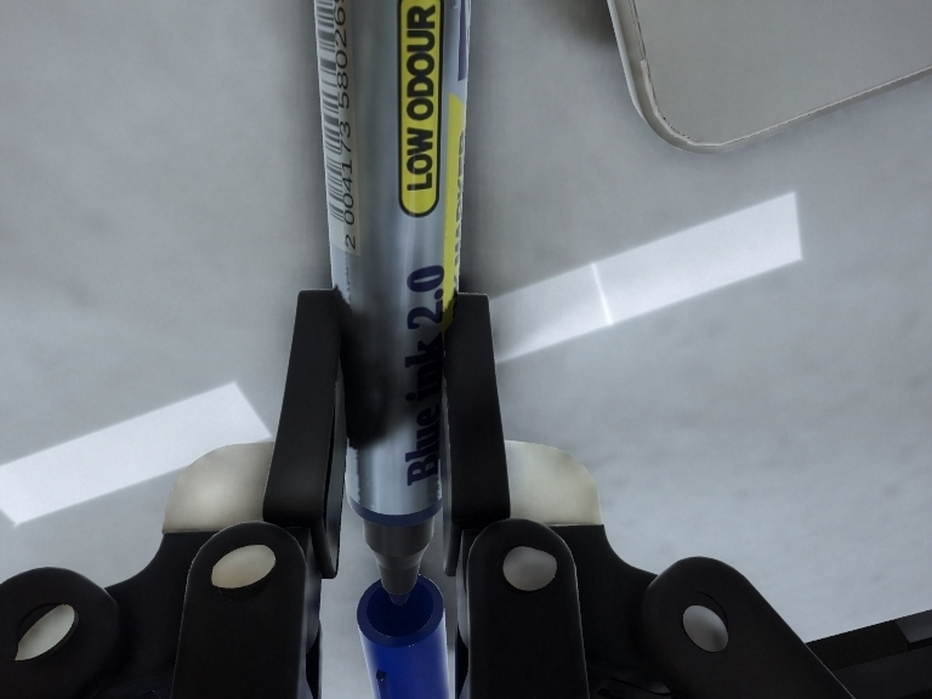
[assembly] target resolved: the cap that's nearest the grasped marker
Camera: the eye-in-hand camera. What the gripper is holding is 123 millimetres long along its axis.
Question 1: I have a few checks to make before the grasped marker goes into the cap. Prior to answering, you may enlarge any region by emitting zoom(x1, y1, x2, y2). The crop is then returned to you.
zoom(320, 539, 480, 699)
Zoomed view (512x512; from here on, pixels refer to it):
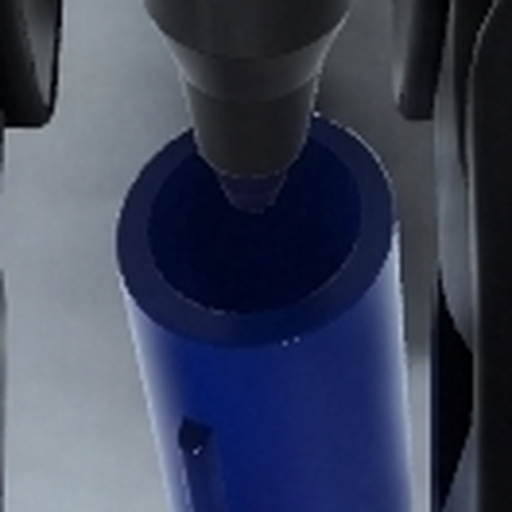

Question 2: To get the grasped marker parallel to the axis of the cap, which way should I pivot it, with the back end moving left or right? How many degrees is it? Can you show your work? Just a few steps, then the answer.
Leading end at [252, 205]
10 mm back along its center line: [251, 99]
If it were straight, that would be at [237, 100]
The difference has a component of 13.6 px right
At about 16.63 px/mm, that's 13.6 / 16.63 = 0.8 mm
Its back end leans asin(0.8 / 10) = 5° that way, so its leading end points left
Final answer: 5° left

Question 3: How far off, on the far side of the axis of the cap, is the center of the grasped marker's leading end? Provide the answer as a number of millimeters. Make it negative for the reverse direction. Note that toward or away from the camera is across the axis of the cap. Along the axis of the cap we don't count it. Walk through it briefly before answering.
Leading end at [252, 205], cap at [255, 218]
Gap along the axis ≈ 1.0 mm
Pushed straight in, it lands at [253, 215]
Its miss has a component of 2.6 px away from the camera
Scale that way ≈ 13.3 px/mm
Offset = 2.6 / 13.3 = 0.2 mm
Final answer: 0.2
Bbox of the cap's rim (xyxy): [147, 129, 361, 314]
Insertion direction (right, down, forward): [0.04, 0.84, 0.54]
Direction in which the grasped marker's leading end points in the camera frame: [-0.05, 0.85, 0.53]
